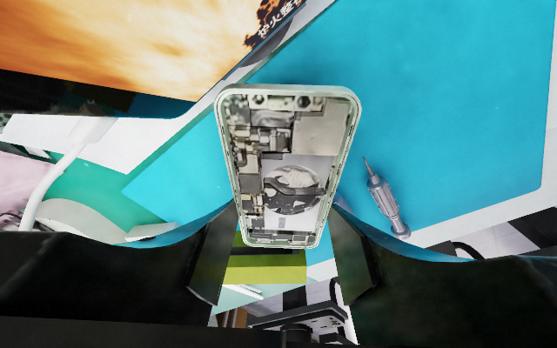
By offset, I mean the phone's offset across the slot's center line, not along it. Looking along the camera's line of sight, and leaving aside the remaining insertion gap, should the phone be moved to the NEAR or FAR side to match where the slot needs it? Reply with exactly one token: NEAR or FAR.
FAR

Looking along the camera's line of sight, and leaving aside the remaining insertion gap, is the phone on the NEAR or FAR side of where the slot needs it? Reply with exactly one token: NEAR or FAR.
NEAR

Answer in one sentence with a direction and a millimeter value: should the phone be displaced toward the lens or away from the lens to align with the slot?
It should be displaced 6 mm away from the lens.

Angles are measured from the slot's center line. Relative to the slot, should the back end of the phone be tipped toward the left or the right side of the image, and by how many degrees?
Toward the left side, 4.0 degrees

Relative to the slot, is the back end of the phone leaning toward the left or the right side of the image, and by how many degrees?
Toward the right side, 4.0 degrees

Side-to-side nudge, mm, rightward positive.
-24 mm

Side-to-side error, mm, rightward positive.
24 mm

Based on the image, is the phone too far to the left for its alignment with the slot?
No

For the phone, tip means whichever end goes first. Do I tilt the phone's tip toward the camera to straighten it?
Yes.
